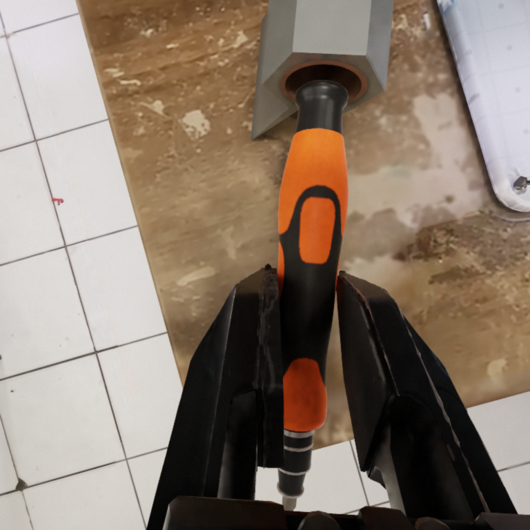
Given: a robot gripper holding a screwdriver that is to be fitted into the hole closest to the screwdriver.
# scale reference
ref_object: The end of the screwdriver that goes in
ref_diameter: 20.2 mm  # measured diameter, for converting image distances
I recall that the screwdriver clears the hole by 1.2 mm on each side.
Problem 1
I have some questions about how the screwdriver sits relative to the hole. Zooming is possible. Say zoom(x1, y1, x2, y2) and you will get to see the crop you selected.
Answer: zoom(160, 70, 490, 400)
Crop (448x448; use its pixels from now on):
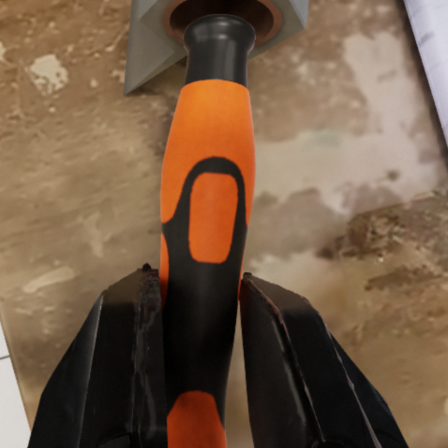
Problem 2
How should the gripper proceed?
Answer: It's lined up and straight, so slide it straight in.
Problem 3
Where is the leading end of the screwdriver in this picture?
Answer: (219, 28)
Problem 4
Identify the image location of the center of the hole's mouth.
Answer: (220, 24)
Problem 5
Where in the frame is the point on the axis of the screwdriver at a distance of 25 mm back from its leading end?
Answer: (210, 142)
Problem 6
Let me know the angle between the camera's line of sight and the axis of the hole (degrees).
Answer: 61
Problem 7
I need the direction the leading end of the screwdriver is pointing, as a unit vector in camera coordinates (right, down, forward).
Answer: [0.08, -1.00, -0.01]
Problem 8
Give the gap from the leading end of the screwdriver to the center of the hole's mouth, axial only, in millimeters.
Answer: 1.4
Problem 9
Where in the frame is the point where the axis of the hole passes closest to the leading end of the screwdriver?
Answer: (220, 30)
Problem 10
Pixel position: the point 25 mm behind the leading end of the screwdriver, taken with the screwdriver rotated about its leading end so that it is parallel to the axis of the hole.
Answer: (209, 141)
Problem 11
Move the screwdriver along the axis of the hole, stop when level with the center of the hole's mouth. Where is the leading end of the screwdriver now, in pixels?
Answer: (220, 22)
